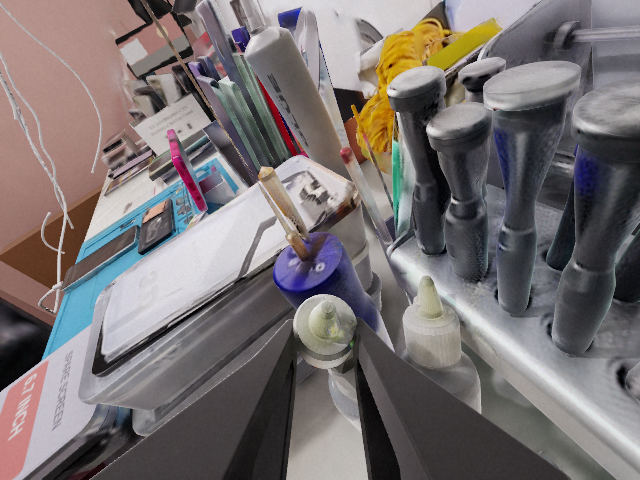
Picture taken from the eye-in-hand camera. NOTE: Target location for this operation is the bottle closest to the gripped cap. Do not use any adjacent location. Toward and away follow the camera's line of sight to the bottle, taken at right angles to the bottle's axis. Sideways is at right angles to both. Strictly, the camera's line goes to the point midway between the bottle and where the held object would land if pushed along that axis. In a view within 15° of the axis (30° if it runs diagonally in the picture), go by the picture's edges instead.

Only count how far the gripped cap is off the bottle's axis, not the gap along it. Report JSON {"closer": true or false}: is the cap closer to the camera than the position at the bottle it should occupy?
{"closer": false}
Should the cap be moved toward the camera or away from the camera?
toward the camera
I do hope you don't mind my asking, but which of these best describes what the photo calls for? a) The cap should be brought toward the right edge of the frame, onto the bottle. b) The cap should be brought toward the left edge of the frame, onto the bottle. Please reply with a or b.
a
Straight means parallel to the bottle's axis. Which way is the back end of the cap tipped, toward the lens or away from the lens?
Toward the lens
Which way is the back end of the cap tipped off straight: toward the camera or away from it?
The back end is tipped toward the camera.
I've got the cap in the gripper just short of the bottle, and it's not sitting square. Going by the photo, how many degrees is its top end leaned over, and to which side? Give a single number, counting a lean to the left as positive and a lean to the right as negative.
-10°
